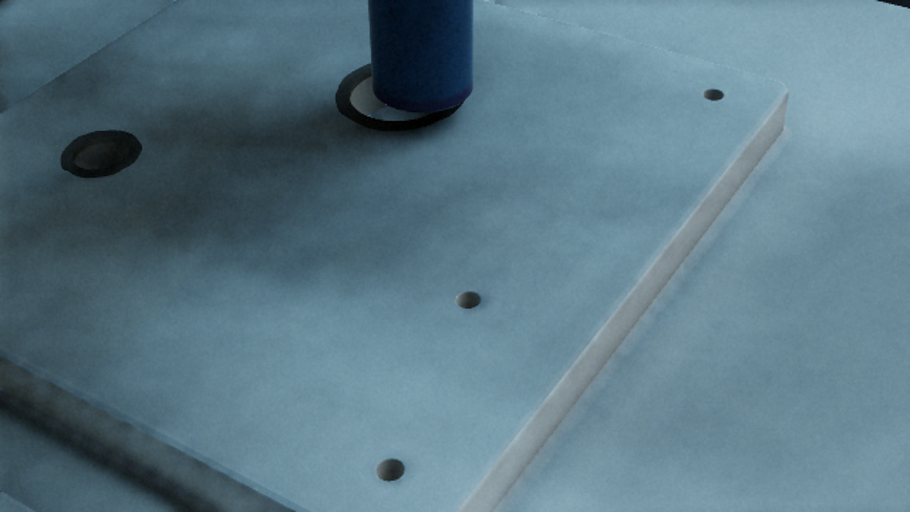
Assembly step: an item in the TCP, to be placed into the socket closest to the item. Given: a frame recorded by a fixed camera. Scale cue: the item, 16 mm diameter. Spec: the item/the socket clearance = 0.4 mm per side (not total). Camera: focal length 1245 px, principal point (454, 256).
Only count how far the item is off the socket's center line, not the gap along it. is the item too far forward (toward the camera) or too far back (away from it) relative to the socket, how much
too far forward, 6 mm
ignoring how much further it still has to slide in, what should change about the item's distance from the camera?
make it farther
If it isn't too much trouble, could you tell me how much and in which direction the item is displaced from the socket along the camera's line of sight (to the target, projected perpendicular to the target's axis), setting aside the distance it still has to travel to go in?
6 mm toward the camera
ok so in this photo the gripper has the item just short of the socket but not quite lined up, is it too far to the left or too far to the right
too far to the right
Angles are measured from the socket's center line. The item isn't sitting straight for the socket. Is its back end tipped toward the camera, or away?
Away
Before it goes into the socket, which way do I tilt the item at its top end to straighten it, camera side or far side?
Camera side
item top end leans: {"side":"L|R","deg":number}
{"side":"R","deg":3}
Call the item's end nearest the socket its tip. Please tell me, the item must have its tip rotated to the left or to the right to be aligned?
To the right.
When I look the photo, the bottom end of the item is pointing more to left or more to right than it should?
left
